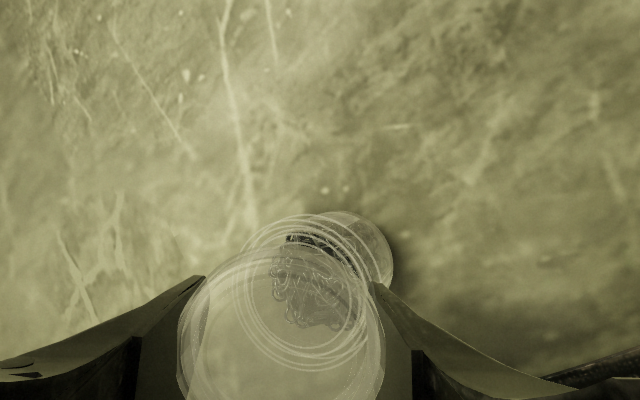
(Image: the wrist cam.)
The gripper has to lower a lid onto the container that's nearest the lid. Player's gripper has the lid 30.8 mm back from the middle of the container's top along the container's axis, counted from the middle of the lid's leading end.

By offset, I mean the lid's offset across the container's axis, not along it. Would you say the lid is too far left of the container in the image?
No
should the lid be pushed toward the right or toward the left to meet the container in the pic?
toward the left
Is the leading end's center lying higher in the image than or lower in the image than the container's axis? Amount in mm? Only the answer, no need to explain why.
Lower, 1.6 mm
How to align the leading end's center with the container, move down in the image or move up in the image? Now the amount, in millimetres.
Up, 1.6 mm
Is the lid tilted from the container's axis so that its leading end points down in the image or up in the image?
Up
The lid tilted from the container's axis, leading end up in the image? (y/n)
Yes
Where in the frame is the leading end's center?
(283, 337)
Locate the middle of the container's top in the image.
(298, 296)
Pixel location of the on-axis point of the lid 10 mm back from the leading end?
(280, 355)
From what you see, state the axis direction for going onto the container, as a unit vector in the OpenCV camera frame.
[0.35, -0.10, 0.93]
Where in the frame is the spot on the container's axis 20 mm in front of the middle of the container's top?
(274, 315)
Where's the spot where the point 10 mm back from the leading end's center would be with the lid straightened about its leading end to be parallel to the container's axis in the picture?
(267, 352)
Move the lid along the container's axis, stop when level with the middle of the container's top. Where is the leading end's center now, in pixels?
(319, 303)
